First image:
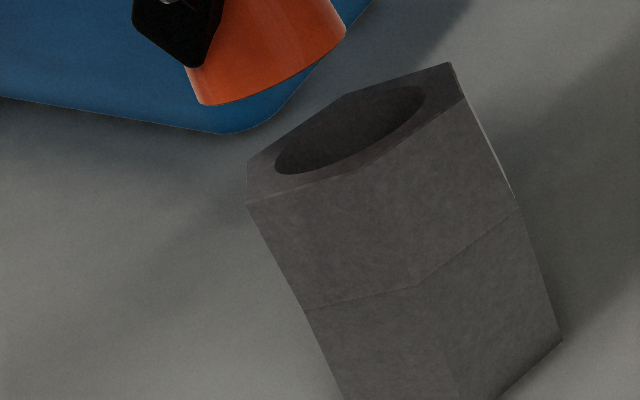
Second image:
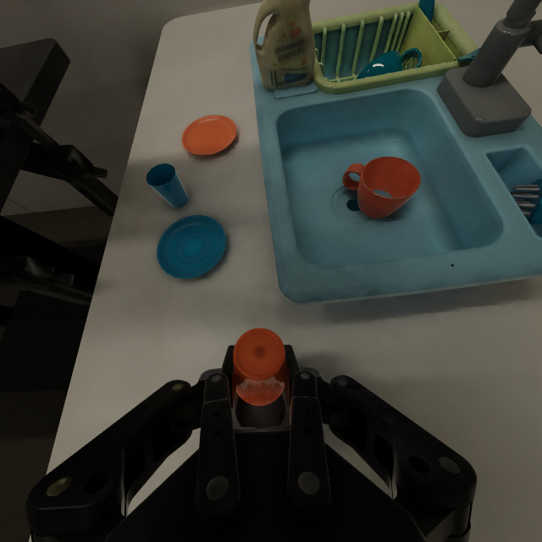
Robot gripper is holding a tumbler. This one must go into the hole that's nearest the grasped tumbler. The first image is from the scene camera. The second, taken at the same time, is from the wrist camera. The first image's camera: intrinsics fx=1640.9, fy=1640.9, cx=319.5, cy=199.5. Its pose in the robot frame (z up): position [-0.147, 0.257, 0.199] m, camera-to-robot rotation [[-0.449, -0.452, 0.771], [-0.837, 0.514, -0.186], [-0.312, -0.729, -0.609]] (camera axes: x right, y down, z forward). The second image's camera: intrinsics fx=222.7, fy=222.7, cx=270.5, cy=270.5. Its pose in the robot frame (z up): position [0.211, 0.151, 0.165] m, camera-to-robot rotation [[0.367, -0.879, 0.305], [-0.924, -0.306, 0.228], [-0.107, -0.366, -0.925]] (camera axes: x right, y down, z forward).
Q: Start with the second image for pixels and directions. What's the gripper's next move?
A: Move the tumbler 0.9 mm right and 15.4 mm down in the image. Then slide it straight in.

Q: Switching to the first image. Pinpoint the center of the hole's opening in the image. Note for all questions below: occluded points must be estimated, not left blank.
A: x=349, y=129

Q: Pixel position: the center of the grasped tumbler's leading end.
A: x=272, y=64

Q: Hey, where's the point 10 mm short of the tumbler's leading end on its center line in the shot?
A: x=254, y=29

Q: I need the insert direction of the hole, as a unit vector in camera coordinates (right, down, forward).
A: [0.45, 0.84, 0.30]

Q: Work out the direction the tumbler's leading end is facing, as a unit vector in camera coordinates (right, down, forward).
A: [0.43, 0.84, 0.32]

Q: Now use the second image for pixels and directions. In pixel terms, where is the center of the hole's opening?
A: x=260, y=403

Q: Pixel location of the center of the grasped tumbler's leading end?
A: x=260, y=375

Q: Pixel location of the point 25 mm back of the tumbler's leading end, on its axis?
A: x=259, y=365

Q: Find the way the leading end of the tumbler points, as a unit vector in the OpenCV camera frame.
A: [-0.03, 0.63, 0.78]

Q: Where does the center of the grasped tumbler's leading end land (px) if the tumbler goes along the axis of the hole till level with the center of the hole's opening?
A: x=260, y=382

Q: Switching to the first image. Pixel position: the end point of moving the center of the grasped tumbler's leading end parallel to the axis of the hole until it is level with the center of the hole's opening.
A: x=309, y=135
